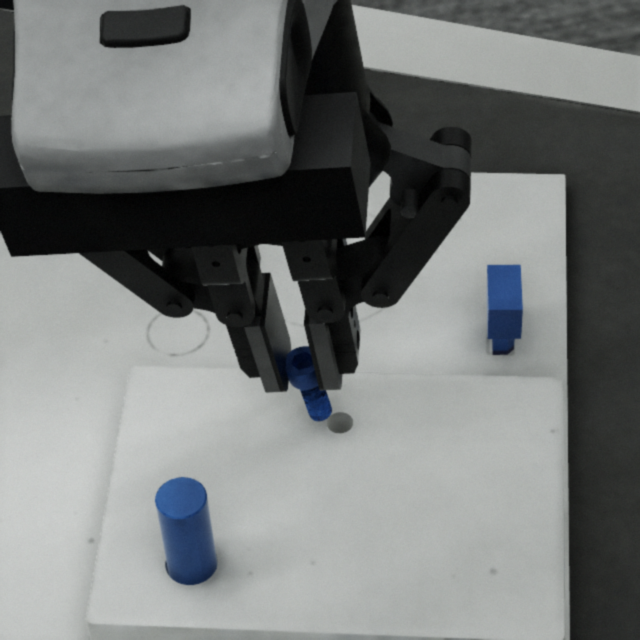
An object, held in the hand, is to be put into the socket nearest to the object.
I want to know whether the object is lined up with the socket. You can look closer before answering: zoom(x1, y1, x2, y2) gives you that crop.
zoom(260, 330, 380, 450)
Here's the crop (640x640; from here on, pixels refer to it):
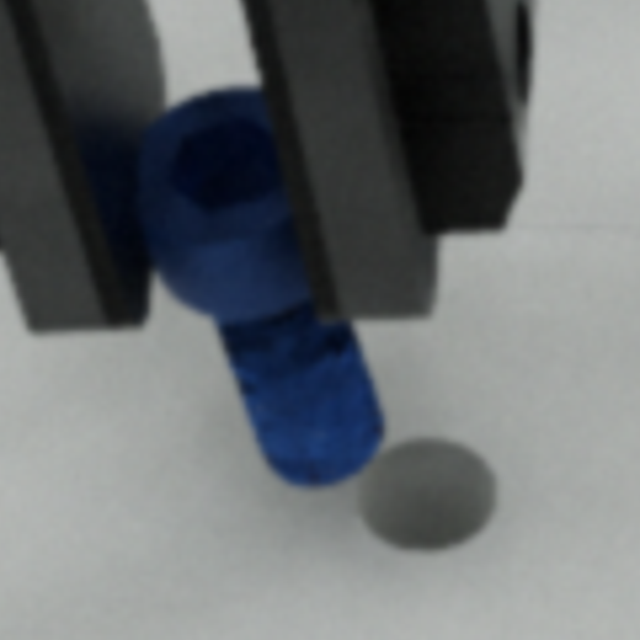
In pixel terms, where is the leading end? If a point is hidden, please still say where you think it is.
(323, 436)
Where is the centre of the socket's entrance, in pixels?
(426, 493)
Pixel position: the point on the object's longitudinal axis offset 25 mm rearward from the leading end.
(238, 192)
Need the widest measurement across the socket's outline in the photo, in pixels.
140 px
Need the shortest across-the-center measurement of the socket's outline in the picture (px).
110 px
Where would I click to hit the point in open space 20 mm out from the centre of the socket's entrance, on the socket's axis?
(414, 296)
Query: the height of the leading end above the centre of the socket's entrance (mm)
4.7 mm
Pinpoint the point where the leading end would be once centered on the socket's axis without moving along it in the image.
(423, 448)
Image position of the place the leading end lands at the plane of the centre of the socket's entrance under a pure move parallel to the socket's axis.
(326, 481)
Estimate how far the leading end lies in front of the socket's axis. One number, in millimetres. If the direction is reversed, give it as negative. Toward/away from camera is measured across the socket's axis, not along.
-1.5
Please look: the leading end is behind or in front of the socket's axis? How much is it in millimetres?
Behind, 1.5 mm
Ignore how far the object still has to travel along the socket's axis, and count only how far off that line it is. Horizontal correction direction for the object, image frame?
right
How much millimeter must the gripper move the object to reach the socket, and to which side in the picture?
6.3 mm to the right
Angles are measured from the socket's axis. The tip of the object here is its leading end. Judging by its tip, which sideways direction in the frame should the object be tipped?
Left
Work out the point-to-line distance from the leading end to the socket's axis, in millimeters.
6.5 mm
